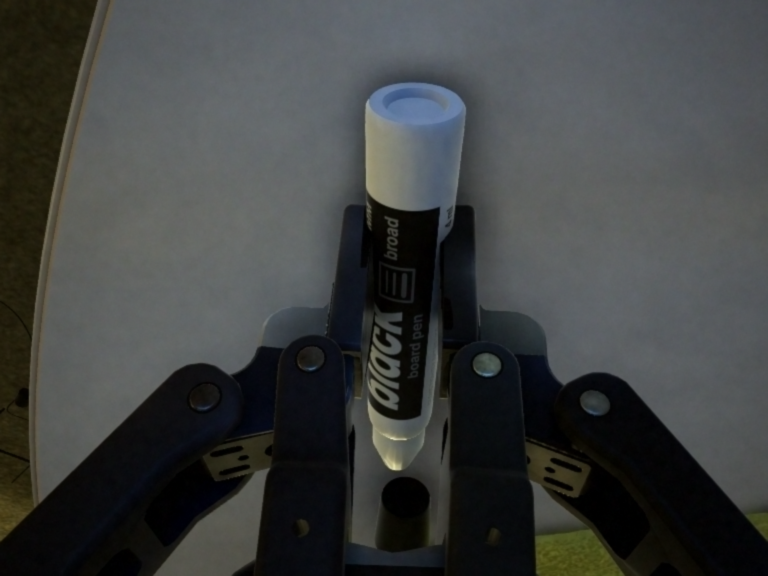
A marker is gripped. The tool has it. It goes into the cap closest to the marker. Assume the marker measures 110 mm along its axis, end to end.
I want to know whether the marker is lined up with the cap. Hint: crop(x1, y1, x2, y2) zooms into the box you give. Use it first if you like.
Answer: crop(280, 320, 530, 570)
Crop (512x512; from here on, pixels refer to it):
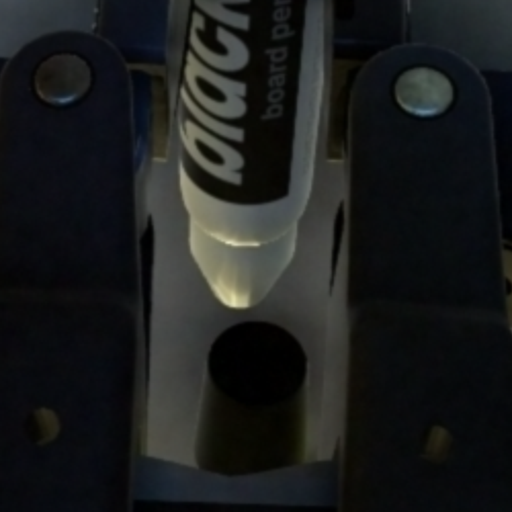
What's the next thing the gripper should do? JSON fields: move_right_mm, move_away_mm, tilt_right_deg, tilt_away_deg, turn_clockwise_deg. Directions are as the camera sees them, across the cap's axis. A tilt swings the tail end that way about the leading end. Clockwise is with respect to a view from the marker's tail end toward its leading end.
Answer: {"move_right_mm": 3.4, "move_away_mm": 0.5, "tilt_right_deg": 1, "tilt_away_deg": 2, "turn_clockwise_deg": 0}
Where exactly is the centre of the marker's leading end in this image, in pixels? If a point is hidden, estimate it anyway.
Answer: (240, 283)
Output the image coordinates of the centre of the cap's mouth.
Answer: (257, 363)
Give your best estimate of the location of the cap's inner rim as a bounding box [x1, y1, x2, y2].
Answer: [208, 322, 306, 406]
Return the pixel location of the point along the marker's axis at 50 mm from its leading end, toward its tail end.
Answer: (253, 31)
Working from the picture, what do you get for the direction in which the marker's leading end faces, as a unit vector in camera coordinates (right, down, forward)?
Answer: [-0.02, 0.76, 0.65]
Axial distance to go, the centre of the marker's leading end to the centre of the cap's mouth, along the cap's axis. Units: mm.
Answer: 19 mm
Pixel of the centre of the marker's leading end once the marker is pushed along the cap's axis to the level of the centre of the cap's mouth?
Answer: (234, 364)
